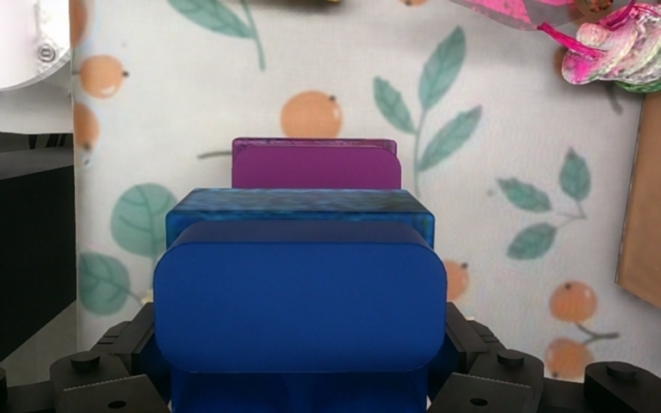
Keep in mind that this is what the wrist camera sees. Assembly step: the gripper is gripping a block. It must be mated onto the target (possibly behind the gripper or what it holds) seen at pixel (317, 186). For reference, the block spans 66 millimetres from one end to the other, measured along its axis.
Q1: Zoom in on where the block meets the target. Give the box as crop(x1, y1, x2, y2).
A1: crop(110, 13, 510, 413)
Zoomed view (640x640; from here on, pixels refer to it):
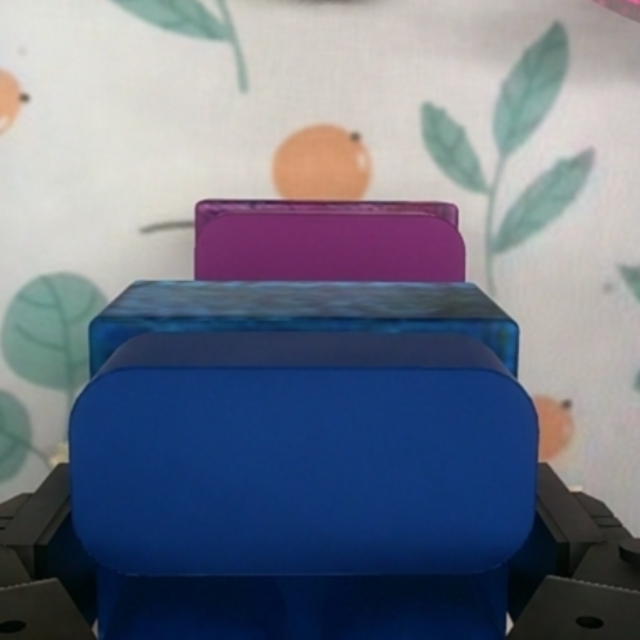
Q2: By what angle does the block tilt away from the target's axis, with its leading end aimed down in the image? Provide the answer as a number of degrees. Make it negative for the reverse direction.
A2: -3
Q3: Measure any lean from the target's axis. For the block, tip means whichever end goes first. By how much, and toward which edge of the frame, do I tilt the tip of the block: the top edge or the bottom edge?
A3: 3° toward the bottom edge
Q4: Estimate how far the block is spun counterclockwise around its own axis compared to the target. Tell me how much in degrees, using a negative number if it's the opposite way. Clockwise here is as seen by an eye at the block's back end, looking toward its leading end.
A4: 0
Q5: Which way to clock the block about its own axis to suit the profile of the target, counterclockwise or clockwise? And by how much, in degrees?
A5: 0°
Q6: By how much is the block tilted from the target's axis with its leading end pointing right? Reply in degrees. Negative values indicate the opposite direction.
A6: 1
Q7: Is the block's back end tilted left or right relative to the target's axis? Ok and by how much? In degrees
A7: Left, 1°
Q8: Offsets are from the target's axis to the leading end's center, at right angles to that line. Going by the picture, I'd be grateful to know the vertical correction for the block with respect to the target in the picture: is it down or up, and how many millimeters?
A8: Up, 28 mm
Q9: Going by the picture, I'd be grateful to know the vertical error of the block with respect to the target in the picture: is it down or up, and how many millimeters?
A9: Down, 28 mm
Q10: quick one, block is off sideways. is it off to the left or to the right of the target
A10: to the left
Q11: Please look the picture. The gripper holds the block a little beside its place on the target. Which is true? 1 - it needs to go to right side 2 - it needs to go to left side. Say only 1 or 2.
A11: 1
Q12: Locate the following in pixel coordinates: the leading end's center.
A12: [304, 449]
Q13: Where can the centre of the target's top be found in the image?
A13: [330, 277]
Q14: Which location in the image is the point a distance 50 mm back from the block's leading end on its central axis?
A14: [305, 565]
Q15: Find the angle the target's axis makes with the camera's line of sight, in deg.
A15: 6°
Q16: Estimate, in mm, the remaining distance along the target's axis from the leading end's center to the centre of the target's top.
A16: Unclear from nearly end-on: probably 29 to 52 mm. A look from the side would settle it.
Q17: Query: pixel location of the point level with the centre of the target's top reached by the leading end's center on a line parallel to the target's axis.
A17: [302, 404]
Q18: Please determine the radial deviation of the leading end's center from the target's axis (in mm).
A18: 29 mm
